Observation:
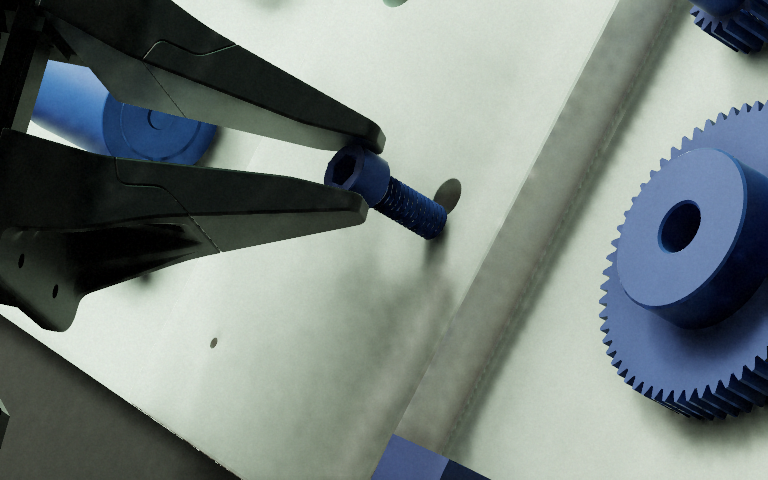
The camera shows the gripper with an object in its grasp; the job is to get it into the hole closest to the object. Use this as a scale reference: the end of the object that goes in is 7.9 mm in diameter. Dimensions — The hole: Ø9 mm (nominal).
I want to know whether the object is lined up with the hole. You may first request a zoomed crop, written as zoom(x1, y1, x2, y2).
zoom(320, 130, 480, 290)
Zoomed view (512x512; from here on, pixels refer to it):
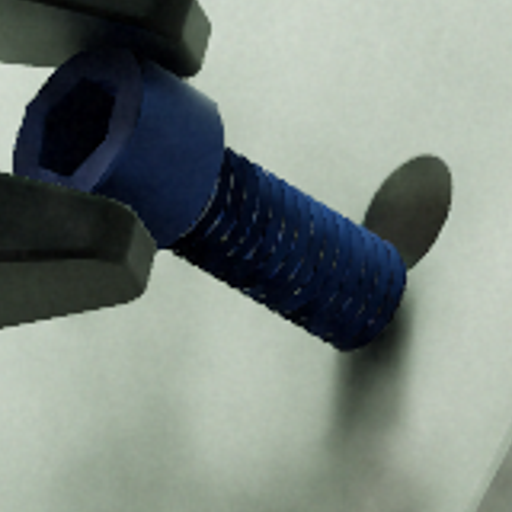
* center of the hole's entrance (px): [404, 216]
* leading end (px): [368, 299]
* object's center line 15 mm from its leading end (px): [212, 207]
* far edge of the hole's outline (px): [371, 199]
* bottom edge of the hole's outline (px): [371, 275]
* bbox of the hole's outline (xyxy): [358, 155, 450, 277]
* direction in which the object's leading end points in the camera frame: [0.70, 0.40, 0.60]
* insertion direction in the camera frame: [0.74, 0.40, 0.55]
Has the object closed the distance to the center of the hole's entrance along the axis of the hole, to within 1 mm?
yes
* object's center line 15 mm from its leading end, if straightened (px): [202, 208]
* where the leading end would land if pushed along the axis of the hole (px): [378, 304]
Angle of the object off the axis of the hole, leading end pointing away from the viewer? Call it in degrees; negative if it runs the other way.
4
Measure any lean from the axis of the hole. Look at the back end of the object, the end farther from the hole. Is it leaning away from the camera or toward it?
Toward it
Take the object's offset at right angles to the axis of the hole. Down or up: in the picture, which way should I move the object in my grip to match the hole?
up
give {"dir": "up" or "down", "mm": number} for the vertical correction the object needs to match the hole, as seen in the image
{"dir": "up", "mm": 6.0}
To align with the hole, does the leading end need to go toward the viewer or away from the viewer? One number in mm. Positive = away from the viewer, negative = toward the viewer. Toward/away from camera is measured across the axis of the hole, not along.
2.4
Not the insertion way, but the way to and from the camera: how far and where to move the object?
2.4 mm farther from the camera
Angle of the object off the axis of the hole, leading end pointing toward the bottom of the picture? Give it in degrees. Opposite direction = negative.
1
